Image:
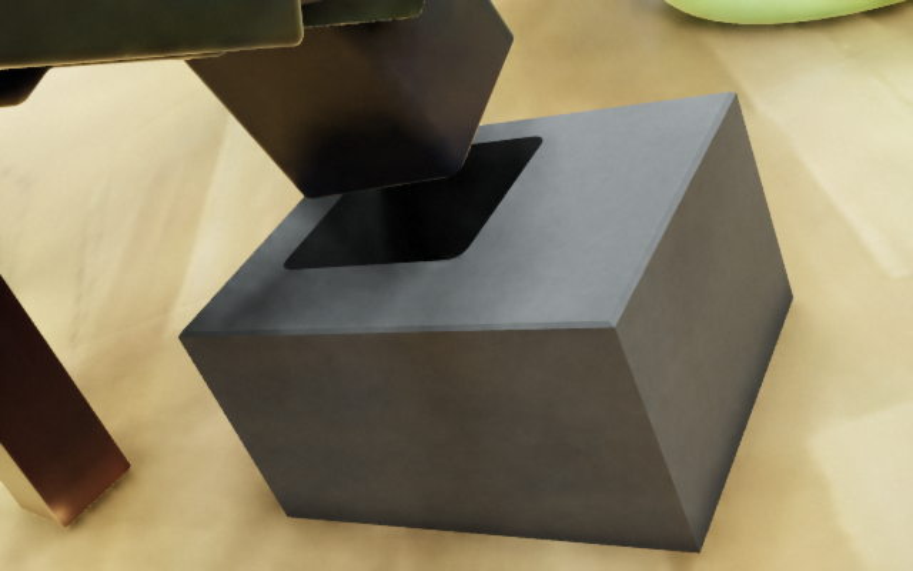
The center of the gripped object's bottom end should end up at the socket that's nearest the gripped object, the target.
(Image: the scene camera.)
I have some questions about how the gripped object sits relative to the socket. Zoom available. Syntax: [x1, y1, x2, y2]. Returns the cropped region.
[200, 0, 720, 520]
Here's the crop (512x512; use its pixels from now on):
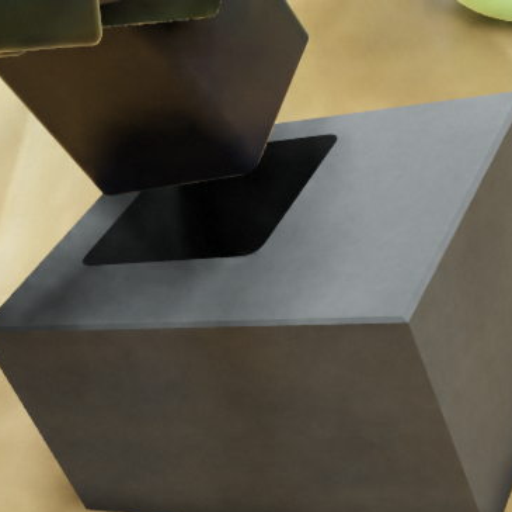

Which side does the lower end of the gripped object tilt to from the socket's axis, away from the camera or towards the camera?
Away

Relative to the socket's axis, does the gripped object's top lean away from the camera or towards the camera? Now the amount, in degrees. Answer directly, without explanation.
Towards, 9.8 degrees

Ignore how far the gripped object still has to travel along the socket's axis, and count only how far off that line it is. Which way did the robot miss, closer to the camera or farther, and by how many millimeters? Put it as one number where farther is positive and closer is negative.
+7 mm

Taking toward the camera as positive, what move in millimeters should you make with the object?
7 mm
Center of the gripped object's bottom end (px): [206, 116]
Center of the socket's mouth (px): [210, 198]
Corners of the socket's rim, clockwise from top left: [174, 153], [342, 132], [256, 255], [75, 266]
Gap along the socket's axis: 12 mm
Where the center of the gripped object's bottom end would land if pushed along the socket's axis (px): [231, 173]
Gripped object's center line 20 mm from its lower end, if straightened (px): [164, 17]
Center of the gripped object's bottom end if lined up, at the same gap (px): [184, 141]
